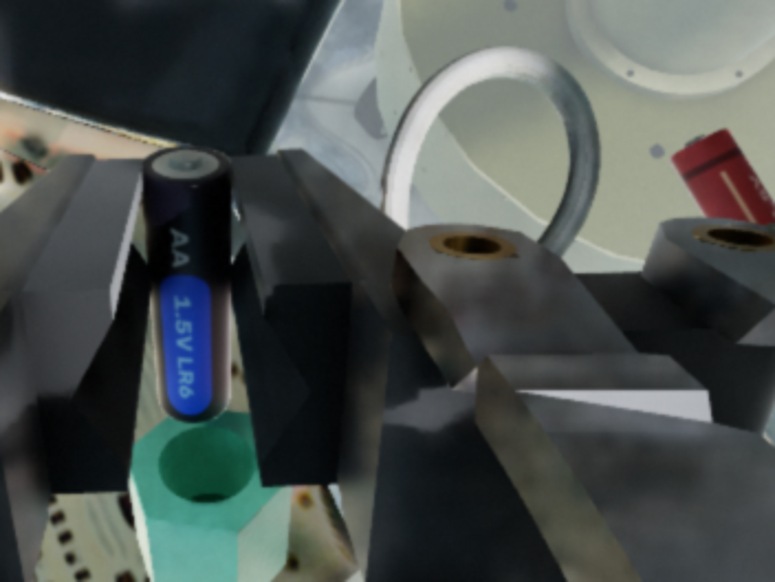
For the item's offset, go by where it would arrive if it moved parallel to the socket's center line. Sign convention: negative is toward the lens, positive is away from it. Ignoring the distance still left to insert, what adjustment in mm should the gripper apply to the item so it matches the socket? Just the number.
-9.3

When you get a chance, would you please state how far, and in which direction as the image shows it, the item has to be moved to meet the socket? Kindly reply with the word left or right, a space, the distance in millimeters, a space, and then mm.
right 1.7 mm

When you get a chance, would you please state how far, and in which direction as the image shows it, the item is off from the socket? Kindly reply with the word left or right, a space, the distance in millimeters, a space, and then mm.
left 1.7 mm

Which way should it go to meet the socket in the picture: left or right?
Right
